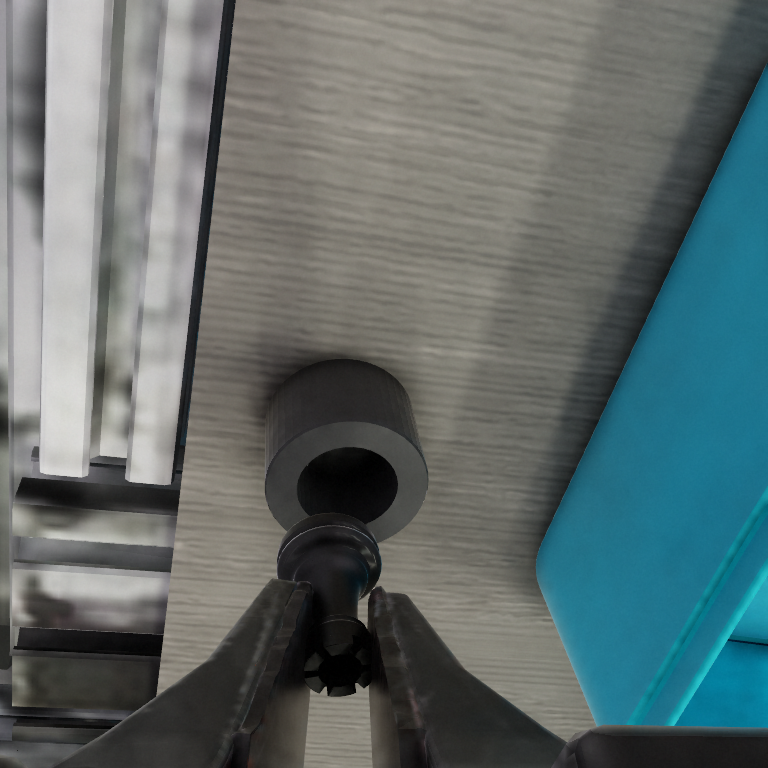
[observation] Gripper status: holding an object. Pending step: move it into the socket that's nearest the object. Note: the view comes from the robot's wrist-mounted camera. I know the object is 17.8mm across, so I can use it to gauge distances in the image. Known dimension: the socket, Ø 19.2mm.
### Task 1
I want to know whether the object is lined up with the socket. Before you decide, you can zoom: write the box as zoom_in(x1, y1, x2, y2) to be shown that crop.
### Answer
zoom_in(110, 358, 520, 768)
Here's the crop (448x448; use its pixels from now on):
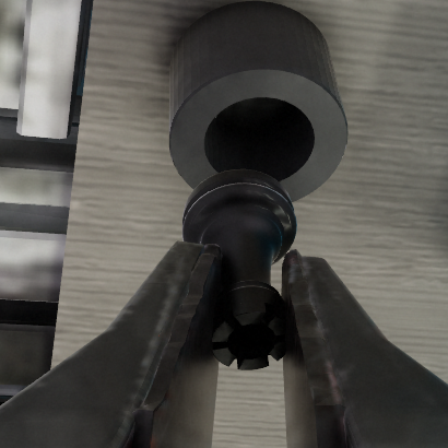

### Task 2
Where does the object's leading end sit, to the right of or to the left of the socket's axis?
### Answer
left

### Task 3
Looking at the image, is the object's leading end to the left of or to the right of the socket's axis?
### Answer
left

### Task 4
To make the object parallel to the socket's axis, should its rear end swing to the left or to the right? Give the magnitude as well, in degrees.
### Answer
left, 1.0°

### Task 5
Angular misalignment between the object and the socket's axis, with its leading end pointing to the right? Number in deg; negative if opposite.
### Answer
-1.0

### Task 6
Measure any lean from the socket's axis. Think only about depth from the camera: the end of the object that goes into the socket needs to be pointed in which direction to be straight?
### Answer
Toward the camera
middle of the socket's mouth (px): (259, 142)
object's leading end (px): (237, 210)
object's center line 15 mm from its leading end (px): (244, 277)
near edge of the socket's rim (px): (255, 97)
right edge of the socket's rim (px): (314, 136)
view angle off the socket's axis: 38.4°
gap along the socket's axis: 16.6 mm
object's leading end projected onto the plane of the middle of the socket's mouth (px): (232, 145)
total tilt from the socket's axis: 2.2°
